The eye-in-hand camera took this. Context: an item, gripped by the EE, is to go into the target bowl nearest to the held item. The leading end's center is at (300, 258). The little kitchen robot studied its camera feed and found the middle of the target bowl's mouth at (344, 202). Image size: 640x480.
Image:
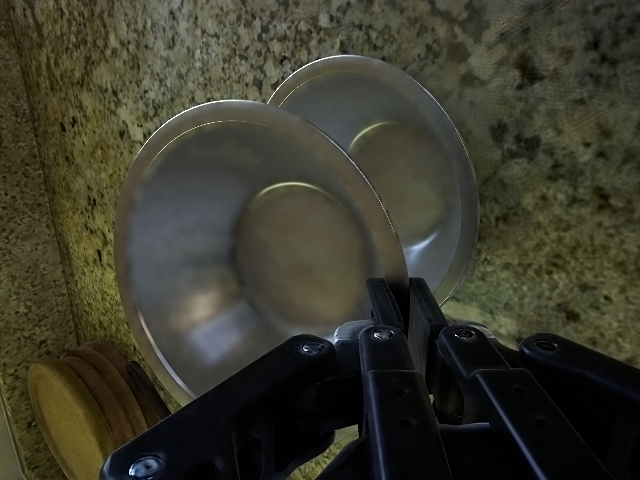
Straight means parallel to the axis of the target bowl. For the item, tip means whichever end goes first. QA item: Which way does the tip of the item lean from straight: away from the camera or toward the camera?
The tip leans 12.6° away from the camera.
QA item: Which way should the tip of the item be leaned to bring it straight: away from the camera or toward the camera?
The tip should be leaned 12.6° toward the camera.
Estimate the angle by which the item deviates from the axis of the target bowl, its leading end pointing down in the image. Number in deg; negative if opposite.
1.4
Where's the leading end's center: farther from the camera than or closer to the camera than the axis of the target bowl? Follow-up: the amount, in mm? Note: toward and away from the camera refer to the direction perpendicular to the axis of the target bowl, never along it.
farther, 9.7 mm
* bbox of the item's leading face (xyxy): [237, 179, 373, 334]
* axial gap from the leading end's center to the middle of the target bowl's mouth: 34.3 mm
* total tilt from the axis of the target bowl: 12.7 degrees
